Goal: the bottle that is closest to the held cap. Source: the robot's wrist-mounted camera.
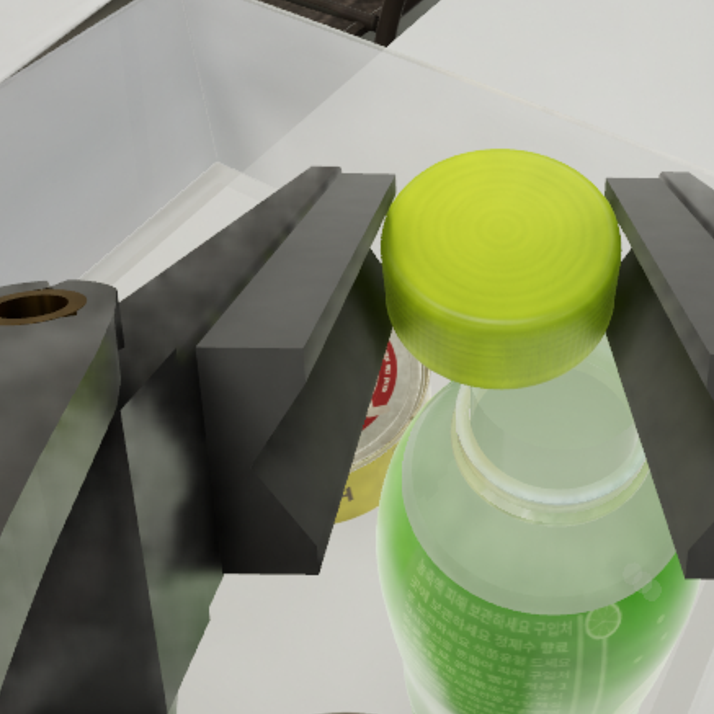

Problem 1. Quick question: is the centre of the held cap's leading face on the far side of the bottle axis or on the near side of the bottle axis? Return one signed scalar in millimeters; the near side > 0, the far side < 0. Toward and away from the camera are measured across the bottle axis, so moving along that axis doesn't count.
-4
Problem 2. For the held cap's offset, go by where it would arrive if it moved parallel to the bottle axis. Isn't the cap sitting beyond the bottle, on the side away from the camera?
Yes
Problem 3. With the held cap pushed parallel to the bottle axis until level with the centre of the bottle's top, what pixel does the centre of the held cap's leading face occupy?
[498, 339]
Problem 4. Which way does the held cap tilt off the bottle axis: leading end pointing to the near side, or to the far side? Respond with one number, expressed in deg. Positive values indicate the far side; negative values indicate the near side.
+3.2
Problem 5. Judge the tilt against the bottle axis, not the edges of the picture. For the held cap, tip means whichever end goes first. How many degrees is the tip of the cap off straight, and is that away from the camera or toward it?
3.2°, away from the camera
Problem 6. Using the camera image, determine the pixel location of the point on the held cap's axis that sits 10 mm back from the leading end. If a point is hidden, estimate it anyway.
[501, 244]
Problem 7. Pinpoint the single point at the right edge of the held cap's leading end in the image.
[613, 299]
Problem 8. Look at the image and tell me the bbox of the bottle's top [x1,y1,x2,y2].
[469, 300, 651, 448]
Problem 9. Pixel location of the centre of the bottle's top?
[560, 369]
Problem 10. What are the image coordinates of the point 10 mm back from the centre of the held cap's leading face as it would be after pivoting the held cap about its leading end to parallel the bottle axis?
[501, 240]
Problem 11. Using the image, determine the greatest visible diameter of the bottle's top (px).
182 px
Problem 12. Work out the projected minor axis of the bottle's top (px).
149 px
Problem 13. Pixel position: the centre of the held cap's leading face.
[500, 291]
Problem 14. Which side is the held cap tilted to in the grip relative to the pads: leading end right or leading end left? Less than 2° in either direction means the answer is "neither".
neither
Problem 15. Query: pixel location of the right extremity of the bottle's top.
[652, 376]
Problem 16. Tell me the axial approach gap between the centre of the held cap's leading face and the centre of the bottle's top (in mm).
11 mm
